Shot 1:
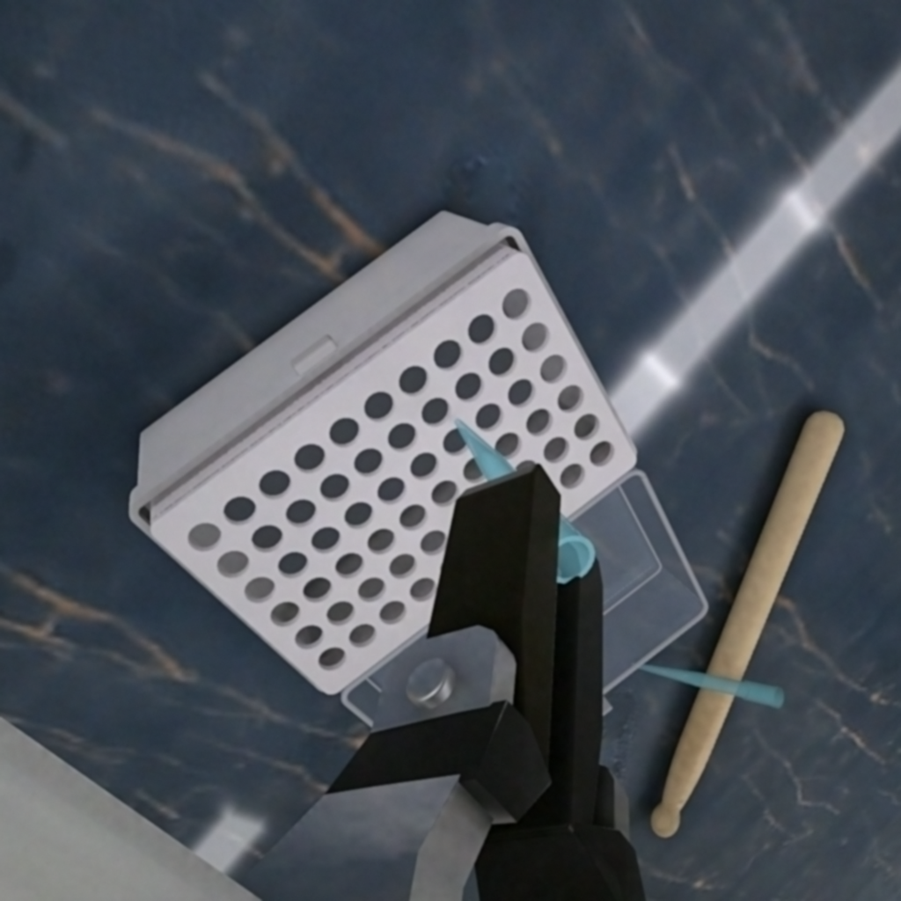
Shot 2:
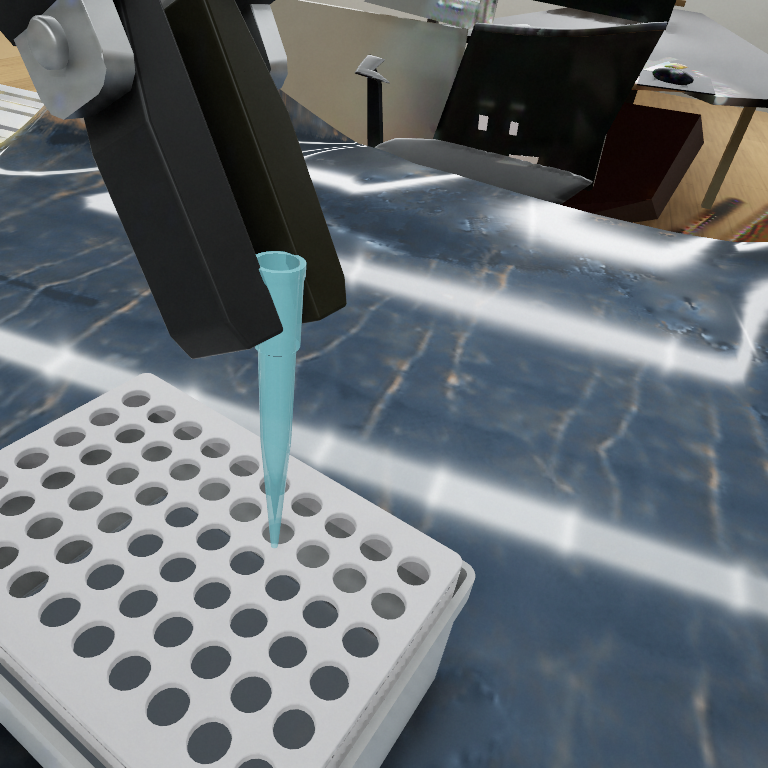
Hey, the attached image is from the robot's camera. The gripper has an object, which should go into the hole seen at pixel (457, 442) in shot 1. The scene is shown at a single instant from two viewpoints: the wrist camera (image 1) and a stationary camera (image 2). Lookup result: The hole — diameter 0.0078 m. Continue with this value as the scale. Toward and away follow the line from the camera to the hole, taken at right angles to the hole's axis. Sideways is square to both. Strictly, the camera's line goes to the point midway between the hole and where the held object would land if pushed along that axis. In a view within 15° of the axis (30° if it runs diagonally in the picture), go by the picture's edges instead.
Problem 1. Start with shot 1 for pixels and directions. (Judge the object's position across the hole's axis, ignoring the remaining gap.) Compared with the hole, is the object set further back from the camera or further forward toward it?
Further forward
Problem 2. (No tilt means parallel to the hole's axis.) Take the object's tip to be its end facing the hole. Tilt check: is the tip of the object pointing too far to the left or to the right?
right
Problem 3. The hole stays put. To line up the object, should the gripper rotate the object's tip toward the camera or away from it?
Rotate the tip 3° toward the camera.
